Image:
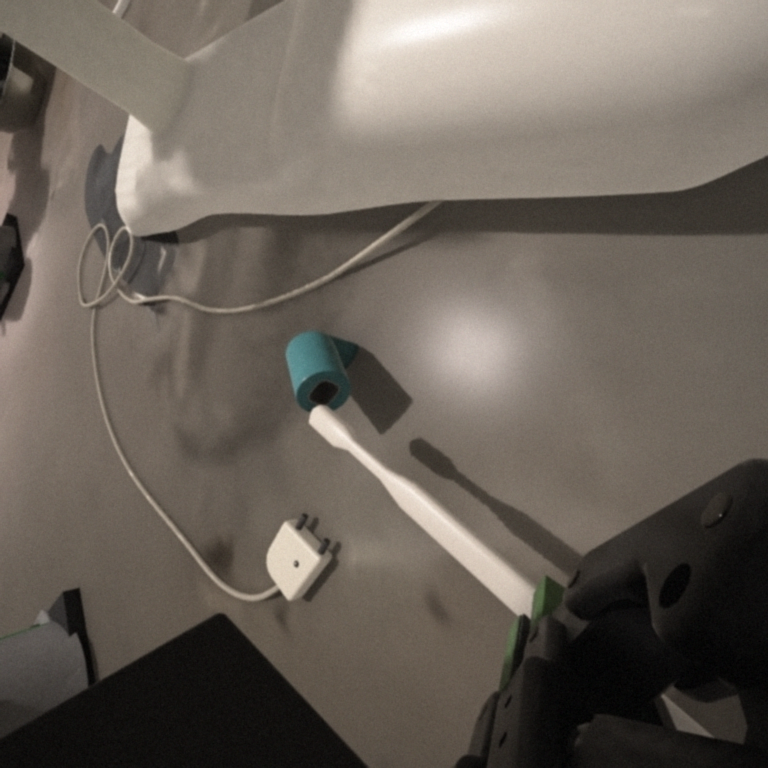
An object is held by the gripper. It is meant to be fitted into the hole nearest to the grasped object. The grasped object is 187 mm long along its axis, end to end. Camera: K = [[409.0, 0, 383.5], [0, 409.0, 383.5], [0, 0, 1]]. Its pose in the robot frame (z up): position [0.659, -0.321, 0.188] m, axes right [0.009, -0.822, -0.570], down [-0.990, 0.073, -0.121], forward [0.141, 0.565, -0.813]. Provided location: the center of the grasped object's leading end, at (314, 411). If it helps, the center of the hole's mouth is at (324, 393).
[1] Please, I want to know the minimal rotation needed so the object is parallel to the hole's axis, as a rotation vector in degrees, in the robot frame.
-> [-16, 9, -16]
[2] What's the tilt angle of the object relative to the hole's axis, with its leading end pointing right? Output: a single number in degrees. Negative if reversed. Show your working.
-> Leading end at (314, 411)
50 mm back along its center line: (377, 467)
If it were straight, that would be at (335, 488)
The difference has a component of 46.4 px right
At about 2.31 px/mm, that's 46.4 / 2.31 = 20.1 mm
Its back end leans asin(20.1 / 50) = 24° that way, so its leading end points left
Answer: -24
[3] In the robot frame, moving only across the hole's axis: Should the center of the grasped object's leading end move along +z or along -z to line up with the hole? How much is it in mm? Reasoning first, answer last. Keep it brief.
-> Move right ≈ 7.6 mm, along [0.31, -0.71, -0.64]
Move to the far side ≈ 3.2 mm, along [-0.64, 0.34, -0.69]
z: 7.6 × -0.64 + 3.2 × -0.69 = -7.1 mm
Answer: 7.1 mm -z
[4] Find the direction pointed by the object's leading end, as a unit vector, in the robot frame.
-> [0.53, 0.84, -0.05]
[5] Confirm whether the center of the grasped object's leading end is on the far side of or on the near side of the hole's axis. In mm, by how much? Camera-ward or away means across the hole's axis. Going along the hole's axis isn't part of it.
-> 3.2 mm to the near side
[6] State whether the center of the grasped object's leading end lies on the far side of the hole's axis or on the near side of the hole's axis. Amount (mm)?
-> 3.2 mm to the near side
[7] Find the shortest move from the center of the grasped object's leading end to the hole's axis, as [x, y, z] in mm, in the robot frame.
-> [0.3, -4.2, -7.0]
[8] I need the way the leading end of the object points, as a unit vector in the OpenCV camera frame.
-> [-0.66, -0.46, 0.59]
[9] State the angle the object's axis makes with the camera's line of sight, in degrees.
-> 49
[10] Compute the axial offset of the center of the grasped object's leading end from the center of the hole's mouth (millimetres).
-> 15.4
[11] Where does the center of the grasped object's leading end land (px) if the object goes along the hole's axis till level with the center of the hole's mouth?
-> (309, 392)
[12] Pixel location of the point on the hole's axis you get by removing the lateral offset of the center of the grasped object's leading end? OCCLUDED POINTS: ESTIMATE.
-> (329, 411)
